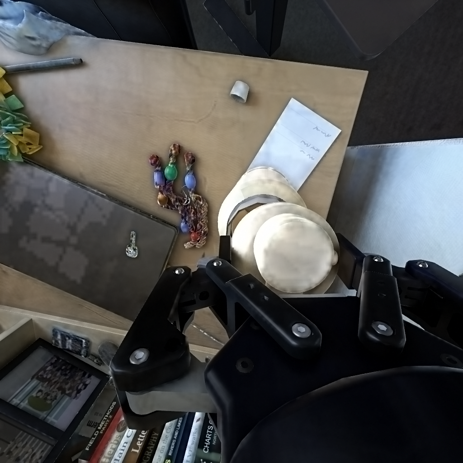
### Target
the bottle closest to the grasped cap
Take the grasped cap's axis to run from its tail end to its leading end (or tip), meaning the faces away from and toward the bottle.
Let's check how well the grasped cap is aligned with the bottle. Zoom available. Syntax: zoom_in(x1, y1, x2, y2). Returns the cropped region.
zoom_in(110, 150, 320, 360)
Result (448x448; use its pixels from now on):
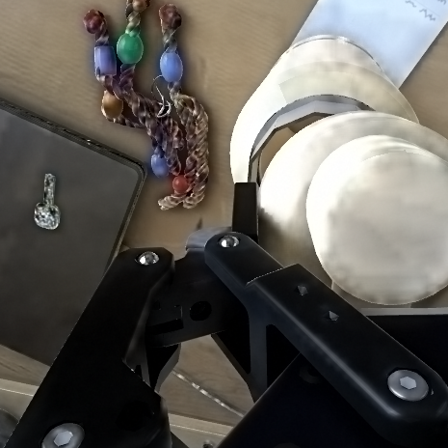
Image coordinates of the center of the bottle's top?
[324, 192]
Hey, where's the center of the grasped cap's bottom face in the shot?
[358, 213]
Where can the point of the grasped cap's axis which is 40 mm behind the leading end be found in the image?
[386, 257]
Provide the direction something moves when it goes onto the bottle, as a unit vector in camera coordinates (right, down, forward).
[0.12, -0.31, 0.94]
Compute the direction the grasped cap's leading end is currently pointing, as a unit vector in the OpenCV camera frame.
[0.01, -0.22, 0.98]
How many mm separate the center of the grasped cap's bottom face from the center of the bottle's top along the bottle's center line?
23.8 mm
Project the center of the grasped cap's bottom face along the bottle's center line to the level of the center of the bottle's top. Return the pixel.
[354, 189]
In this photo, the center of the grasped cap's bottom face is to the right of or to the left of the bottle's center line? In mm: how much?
Right, 11.4 mm
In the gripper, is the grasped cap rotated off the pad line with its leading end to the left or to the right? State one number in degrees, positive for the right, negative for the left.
1
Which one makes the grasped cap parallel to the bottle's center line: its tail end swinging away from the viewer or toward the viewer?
Away
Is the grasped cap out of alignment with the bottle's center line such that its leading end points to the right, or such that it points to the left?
Left
